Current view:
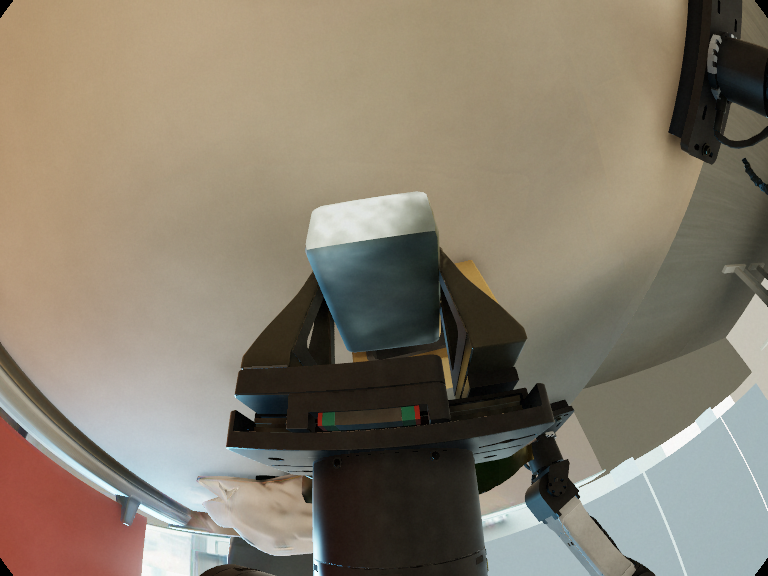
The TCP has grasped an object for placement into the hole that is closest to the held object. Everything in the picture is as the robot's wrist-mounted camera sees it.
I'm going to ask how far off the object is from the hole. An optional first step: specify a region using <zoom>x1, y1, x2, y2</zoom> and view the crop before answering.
<zoom>270, 110, 590, 430</zoom>
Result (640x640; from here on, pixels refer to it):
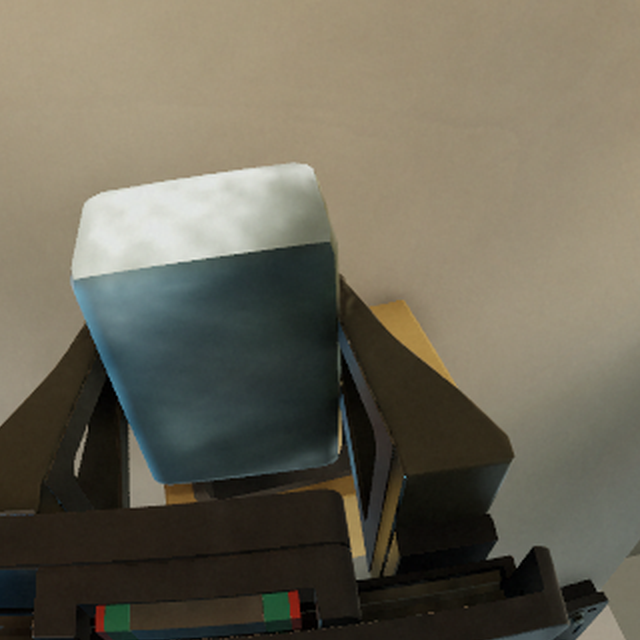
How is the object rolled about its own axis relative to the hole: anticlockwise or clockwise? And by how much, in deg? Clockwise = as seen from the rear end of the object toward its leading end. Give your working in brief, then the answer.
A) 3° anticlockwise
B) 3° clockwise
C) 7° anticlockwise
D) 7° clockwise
Across its leading end, its midline runs from [158, 446] to [330, 424]
Matched to the hole, that would run from [158, 454] to [328, 416]
So it's rolled about 7° clockwise
Final answer: D
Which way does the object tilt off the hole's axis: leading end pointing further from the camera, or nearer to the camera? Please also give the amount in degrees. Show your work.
If it were straight, the object would be seen about 43° from end-on
It's seen about 35° from end-on
Its rear end leans 43 - 35 = 8° nearer to the camera, so its leading end points further from the camera
Final answer: further, 8°
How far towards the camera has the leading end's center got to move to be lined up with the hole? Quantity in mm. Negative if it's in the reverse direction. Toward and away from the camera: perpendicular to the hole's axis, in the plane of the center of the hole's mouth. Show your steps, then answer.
Leading end at [243, 435], hole at [285, 442]
Gap along the axis ≈ 17.3 mm
Pushed straight in, it lands at [252, 471]
Its miss has a component of 22.1 px nearer to the camera
Scale that way ≈ 2.34 px/mm
Offset = 22.1 / 2.34 = 9.4 mm
Final answer: -9.4
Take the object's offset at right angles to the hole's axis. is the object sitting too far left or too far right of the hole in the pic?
too far left
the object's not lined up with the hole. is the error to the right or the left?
to the left
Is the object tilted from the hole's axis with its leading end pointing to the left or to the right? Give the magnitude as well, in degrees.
left, 1°
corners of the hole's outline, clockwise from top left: [195, 425], [352, 388], [383, 460], [207, 503]
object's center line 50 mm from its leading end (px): [219, 317]
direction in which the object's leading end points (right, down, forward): [0.14, 0.66, 0.74]
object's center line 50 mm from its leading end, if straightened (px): [212, 300]
